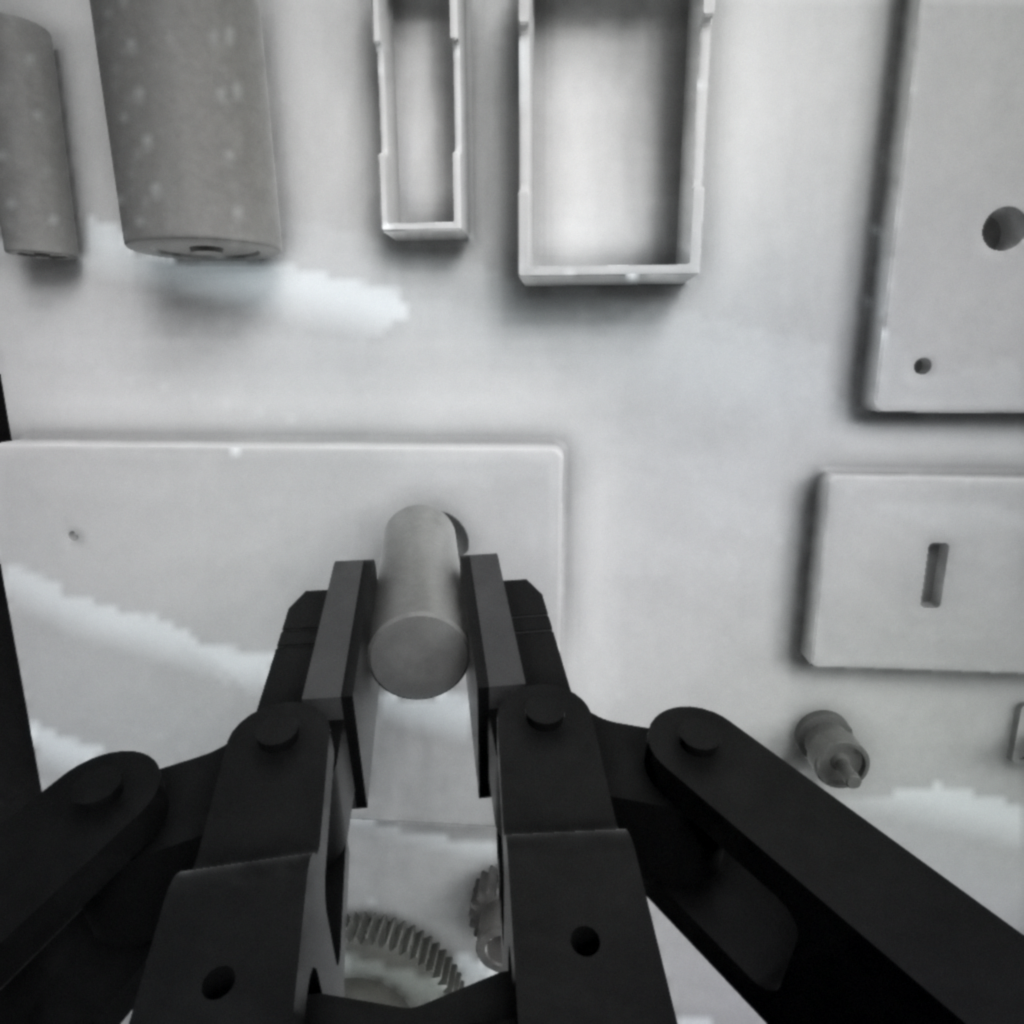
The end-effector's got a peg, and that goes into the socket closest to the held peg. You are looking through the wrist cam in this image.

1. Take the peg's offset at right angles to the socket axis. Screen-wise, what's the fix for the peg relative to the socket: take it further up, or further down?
Take it further down on the screen.
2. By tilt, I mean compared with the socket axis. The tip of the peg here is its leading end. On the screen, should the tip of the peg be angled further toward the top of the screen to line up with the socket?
No
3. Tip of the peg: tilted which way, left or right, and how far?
12° to the left
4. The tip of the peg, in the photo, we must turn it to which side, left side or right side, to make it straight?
right
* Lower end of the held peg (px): (419, 537)
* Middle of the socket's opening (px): (434, 543)
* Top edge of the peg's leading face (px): (418, 504)
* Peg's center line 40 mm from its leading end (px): (419, 627)
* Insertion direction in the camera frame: [0.09, -0.22, 0.97]
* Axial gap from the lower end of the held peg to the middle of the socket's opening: 15.7 mm
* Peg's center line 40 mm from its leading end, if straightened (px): (367, 599)
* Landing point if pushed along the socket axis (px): (433, 521)
